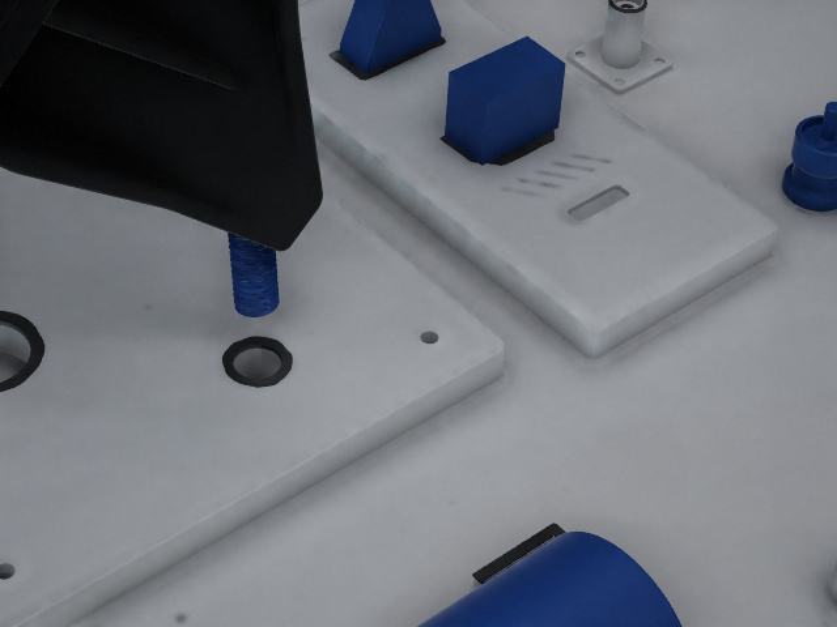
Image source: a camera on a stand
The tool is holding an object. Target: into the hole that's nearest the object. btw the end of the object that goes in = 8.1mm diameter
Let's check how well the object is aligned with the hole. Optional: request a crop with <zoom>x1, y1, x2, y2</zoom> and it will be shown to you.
<zoom>120, 210, 330, 420</zoom>
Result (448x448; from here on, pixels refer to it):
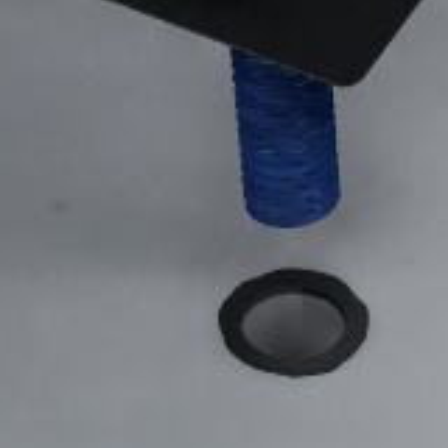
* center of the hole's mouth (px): [293, 321]
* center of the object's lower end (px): [292, 200]
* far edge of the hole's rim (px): [293, 285]
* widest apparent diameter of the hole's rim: 105 px
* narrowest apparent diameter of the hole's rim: 73 px
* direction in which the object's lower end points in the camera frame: [0.01, 0.81, 0.59]
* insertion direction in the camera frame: [-0.04, 0.73, 0.69]
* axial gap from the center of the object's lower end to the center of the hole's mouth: 9.9 mm
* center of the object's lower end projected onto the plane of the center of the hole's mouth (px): [293, 284]
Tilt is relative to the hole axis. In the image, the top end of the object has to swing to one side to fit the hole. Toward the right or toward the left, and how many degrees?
Toward the right, 3°
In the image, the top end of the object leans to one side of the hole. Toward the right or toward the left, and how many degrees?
Toward the left, 3°
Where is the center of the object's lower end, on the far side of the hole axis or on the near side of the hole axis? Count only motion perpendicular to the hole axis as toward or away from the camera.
far side
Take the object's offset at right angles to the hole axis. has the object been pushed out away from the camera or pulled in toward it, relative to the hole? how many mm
pushed out away from the camera, 4.5 mm
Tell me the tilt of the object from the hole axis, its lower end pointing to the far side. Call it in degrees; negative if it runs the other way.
-7
